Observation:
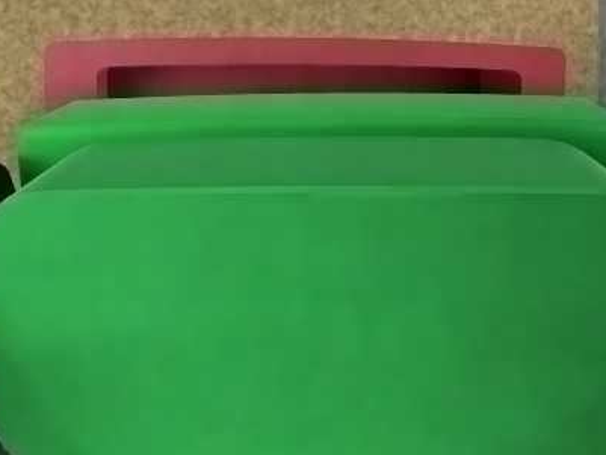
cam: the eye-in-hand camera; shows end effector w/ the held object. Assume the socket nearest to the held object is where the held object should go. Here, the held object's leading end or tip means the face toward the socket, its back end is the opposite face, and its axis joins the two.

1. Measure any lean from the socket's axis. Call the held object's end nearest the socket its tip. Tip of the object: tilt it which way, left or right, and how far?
11.0° to the left

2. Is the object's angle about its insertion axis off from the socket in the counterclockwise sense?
Yes.

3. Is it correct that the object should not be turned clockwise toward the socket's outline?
No

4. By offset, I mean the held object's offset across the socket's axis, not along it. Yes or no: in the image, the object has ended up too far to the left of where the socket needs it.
Yes

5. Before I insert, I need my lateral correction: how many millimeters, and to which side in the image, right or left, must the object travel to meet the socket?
2.6 mm, right

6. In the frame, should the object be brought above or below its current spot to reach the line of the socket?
Above

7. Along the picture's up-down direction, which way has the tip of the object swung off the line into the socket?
Upward
